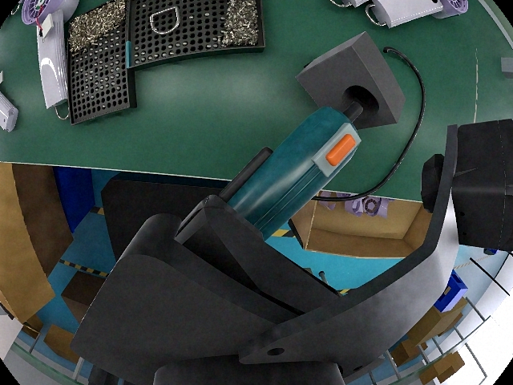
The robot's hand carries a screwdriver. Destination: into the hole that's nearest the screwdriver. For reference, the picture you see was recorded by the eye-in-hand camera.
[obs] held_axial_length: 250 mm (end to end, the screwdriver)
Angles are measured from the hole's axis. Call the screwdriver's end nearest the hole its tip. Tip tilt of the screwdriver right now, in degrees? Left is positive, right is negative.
-10°
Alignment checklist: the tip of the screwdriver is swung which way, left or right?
right
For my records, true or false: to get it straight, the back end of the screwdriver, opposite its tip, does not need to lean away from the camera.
True
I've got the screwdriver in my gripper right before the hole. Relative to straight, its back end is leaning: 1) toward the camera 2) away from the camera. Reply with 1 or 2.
2
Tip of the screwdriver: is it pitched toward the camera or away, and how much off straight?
Toward, 19°
